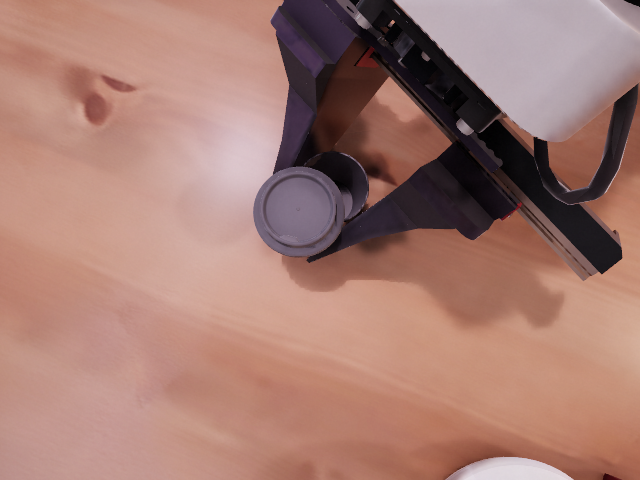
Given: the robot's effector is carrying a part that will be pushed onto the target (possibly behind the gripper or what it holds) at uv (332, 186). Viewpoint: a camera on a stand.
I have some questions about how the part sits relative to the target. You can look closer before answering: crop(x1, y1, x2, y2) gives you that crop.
crop(170, 110, 420, 360)
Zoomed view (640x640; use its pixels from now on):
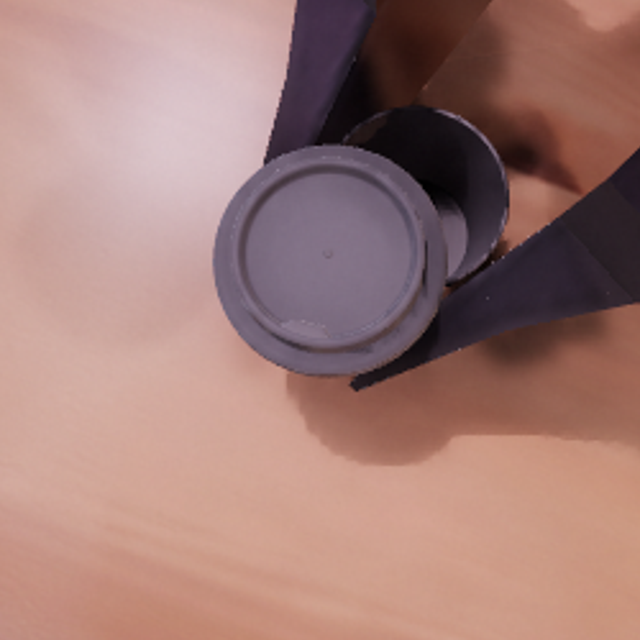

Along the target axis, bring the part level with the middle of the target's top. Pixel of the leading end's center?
[332, 268]

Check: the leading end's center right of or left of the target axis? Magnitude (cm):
1.3 cm left

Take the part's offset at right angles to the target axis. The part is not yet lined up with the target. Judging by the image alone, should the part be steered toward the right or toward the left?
Toward the right

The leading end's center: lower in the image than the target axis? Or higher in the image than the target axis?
lower

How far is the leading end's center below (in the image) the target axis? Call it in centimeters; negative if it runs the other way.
1.2

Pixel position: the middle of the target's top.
[415, 196]

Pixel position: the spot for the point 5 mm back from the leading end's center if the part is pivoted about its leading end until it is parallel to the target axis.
[329, 257]

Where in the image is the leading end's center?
[330, 262]

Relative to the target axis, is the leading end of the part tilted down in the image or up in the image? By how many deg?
4 degrees down

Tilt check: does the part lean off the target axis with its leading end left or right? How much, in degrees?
1 degree right

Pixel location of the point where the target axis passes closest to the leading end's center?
[416, 187]

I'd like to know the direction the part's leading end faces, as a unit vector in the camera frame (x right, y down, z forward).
[0.02, 0.16, 0.99]
